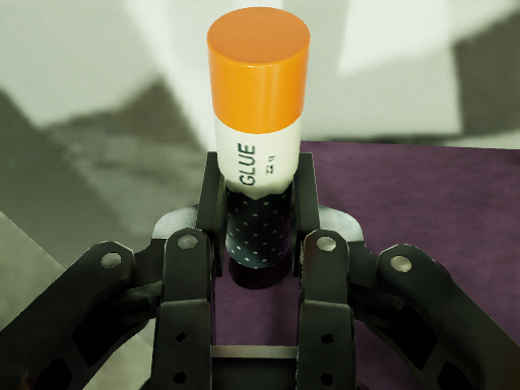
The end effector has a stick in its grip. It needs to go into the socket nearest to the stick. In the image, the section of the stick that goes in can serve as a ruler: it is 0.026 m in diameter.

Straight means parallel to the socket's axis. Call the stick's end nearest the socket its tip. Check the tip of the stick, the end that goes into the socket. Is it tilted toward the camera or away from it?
Away from it
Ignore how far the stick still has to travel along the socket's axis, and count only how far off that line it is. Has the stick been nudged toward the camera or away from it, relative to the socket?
Away from it
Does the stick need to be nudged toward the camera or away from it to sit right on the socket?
Toward it
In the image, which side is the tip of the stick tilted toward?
Left
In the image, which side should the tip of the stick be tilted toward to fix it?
Right
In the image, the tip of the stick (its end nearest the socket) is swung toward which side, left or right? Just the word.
left
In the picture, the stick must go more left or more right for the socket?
More left
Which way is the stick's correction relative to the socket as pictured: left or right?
Left
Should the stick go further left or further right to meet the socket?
left
